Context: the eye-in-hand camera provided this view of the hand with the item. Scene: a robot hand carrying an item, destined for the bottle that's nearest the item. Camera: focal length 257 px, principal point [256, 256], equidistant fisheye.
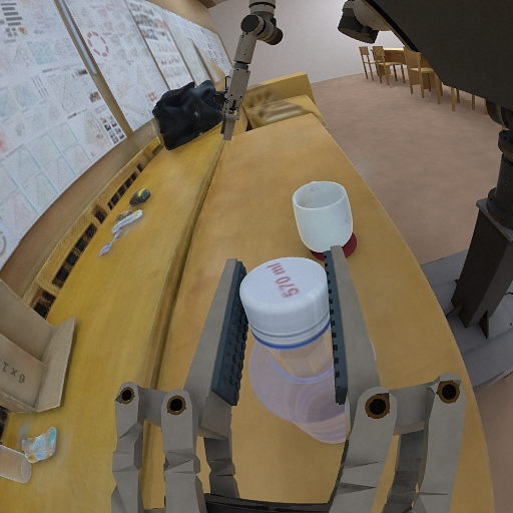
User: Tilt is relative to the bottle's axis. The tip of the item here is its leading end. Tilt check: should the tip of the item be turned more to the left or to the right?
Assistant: right

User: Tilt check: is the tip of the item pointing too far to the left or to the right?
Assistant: left

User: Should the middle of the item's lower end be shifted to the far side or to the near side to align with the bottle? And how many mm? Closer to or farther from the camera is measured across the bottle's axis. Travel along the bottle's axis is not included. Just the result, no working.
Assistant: 3 mm to the near side

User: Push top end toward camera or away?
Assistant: toward

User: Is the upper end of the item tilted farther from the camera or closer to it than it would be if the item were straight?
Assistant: farther
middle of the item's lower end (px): [290, 319]
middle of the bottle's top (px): [295, 332]
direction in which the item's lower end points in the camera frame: [0.23, 0.85, 0.47]
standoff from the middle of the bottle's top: 6 mm
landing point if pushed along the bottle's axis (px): [293, 325]
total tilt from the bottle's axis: 16°
